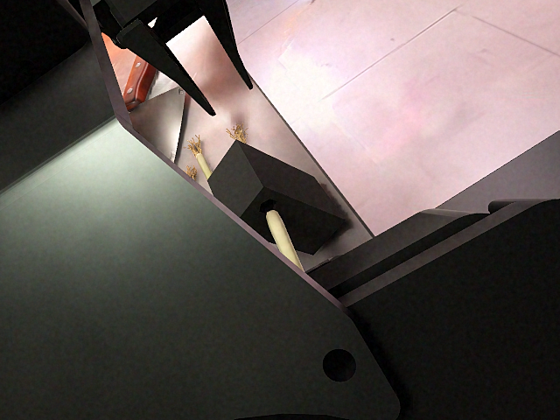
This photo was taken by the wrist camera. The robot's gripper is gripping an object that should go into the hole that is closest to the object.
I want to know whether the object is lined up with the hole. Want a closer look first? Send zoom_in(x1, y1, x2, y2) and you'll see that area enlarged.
zoom_in(240, 150, 340, 250)
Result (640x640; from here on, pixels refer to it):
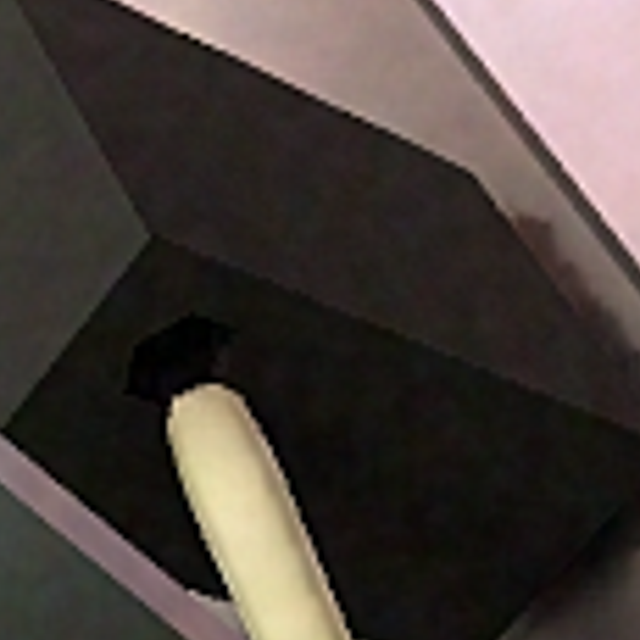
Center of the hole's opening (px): (180, 361)
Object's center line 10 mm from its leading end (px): (237, 491)
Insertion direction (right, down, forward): [-0.37, -0.64, 0.67]
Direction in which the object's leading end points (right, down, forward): [-0.31, -0.67, 0.68]
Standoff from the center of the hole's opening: 2.5 mm
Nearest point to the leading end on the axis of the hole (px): (192, 382)
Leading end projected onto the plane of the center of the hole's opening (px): (186, 379)
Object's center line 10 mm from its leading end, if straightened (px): (245, 487)

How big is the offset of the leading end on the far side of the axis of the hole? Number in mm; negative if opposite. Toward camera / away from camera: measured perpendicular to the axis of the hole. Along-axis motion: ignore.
2.0

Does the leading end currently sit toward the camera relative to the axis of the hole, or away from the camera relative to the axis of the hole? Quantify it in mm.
Away, 2.0 mm
